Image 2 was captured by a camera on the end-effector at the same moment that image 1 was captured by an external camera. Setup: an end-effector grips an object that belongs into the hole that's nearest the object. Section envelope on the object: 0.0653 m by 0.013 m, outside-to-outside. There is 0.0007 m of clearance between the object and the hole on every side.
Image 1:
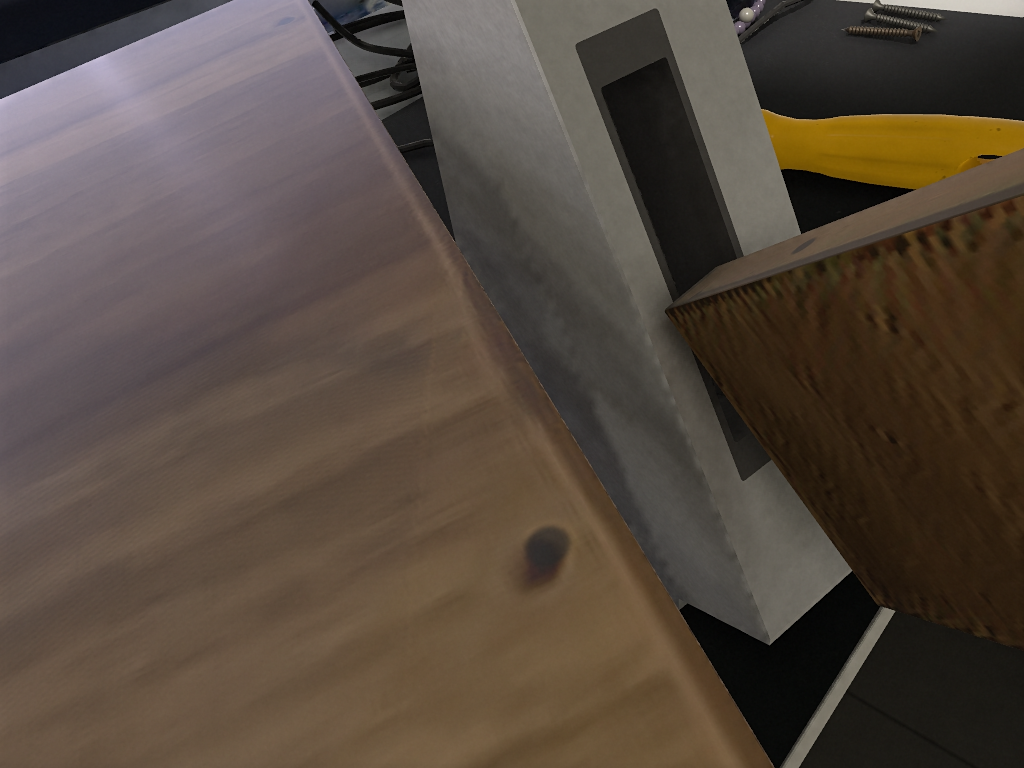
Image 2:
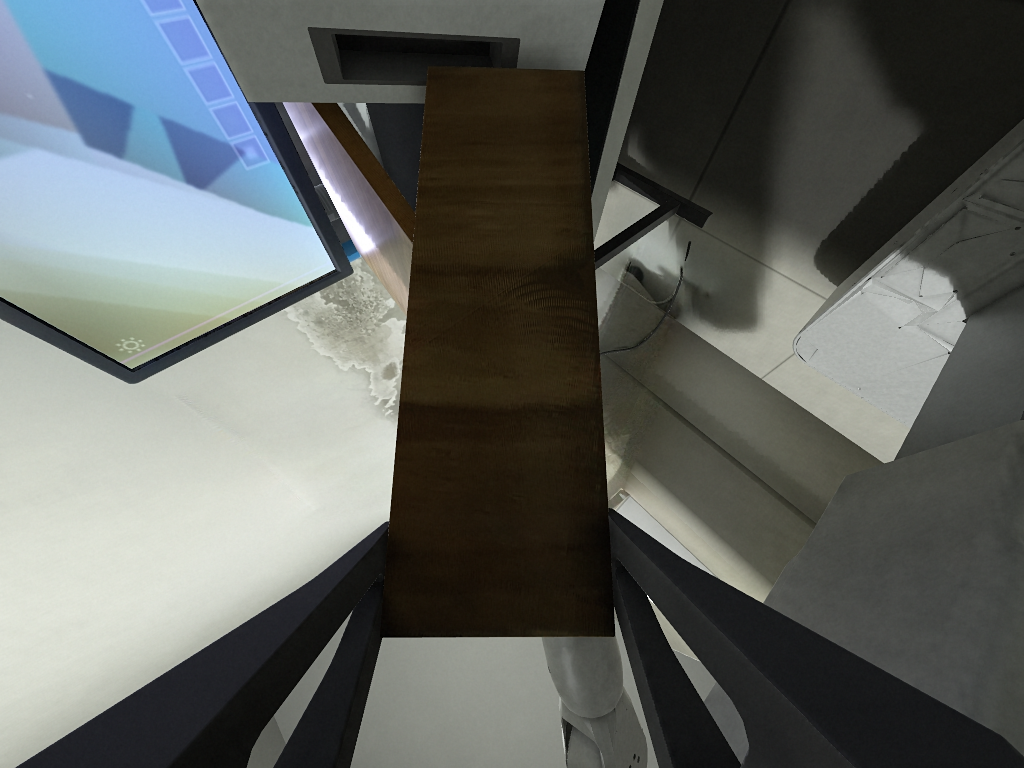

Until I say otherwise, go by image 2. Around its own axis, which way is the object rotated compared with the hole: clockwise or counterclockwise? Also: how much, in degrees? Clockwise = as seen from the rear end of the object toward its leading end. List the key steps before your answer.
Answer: Across its leading end, its midline runs from [430, 82] to [581, 86]
Matched to the hole, that would run from [429, 69] to [578, 98]
So it's rolled about 8° counterclockwise
So: counterclockwise, 8°
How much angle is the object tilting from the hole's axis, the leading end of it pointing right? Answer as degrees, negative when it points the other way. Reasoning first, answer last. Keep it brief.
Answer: Leading end at [506, 84]
50 mm back along its center line: [505, 180]
If it were straight, that would be at [536, 168]
The difference has a component of 33.8 px left
At about 2.59 px/mm, that's 33.8 / 2.59 = 13.1 mm
Its rear end leans asin(13.1 / 50) = 15° that way, so its leading end points right
So: 15
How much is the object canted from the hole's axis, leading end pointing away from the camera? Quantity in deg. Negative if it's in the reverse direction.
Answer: -1
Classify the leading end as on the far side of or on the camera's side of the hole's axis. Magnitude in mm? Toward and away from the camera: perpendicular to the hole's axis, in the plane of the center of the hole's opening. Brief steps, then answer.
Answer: Image 2: leading end at [506, 84], hole at [423, 60]
Image 1: leading end at [798, 438], hole at [702, 260]
Let g be the gap along the axis, d the offset away from image 2's camera, and s the offset to the right in image 2
s ≈ 30.4 mm
In image 2 it looks 13.0 mm out along the axis: 0.46 g + 0.87 d - 0.15 s = 13.0
In image 1 it looks 15.2 mm out along the axis: 0.65 g - 0.54 d + 0.54 s = 15.2
Solving: g = 10.4 mm, d = 14.7 mm
So: far side, 14.7 mm
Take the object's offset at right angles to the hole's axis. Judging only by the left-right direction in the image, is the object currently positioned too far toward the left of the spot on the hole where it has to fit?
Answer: No
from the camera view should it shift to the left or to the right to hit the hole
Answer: to the left
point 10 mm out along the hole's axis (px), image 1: [743, 257]
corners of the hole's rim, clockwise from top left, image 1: [599, 87], [666, 56], [788, 404], [735, 443]
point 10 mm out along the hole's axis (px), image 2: [427, 76]
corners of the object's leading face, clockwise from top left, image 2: [427, 64], [584, 69], [577, 102], [433, 98]
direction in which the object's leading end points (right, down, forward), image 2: [0.01, -0.97, 0.23]
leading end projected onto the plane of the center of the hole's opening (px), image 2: [500, 69]
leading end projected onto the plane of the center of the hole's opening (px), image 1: [755, 430]
